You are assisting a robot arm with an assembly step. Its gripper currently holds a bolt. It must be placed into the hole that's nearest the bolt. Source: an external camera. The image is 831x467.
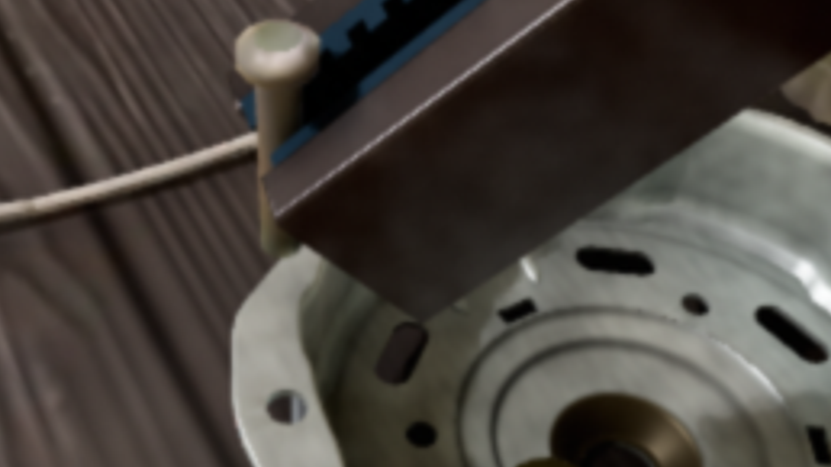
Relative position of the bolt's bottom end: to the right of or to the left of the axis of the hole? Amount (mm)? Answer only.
left, 1.5 mm
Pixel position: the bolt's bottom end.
(282,247)
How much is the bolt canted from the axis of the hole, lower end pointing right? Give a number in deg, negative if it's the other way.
+3
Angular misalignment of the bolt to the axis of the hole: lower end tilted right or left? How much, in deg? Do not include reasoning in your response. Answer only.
right, 3 degrees
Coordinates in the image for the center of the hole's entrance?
(287,406)
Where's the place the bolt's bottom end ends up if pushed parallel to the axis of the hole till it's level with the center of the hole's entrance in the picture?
(274,385)
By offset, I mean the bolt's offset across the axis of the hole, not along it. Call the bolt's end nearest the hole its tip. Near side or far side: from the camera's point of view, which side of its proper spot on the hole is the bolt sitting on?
Far side
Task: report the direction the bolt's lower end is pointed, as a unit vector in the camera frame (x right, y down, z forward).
[0.02, 0.68, 0.73]
